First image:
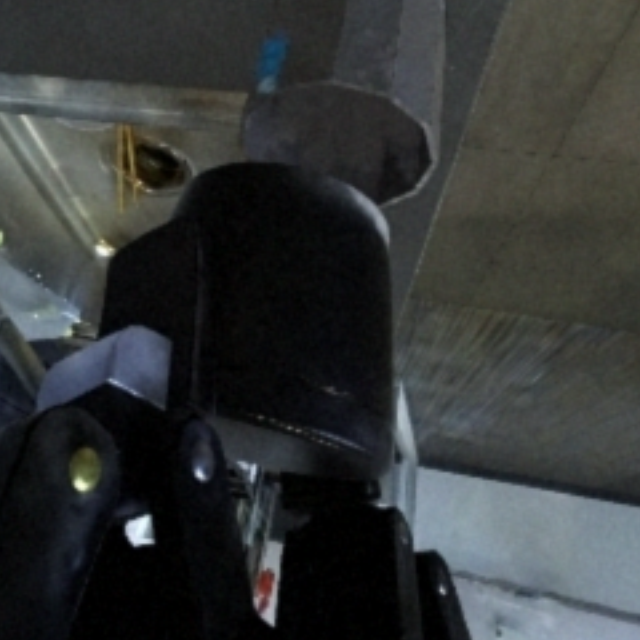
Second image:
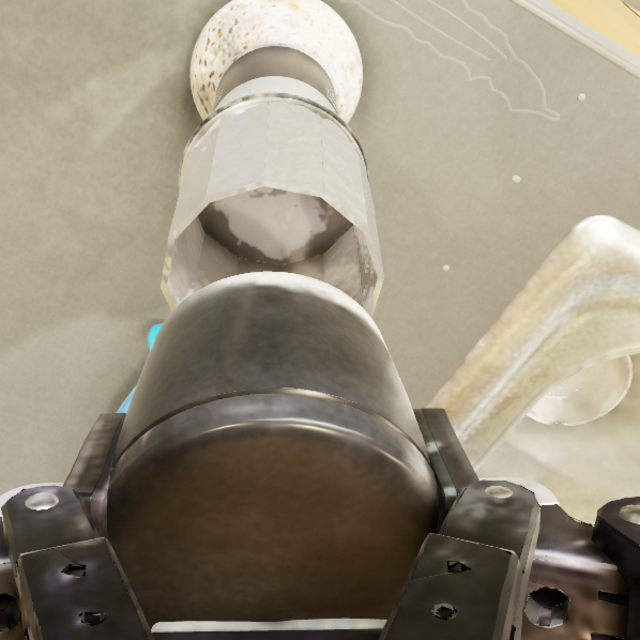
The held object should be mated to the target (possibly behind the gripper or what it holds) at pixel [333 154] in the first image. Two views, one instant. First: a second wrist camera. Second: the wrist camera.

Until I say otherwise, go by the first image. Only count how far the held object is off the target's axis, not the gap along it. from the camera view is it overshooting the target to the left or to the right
to the left

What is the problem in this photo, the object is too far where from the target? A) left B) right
A

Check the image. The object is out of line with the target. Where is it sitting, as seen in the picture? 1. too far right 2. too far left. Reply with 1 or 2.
2

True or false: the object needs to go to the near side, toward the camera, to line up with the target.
True

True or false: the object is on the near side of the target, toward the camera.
False
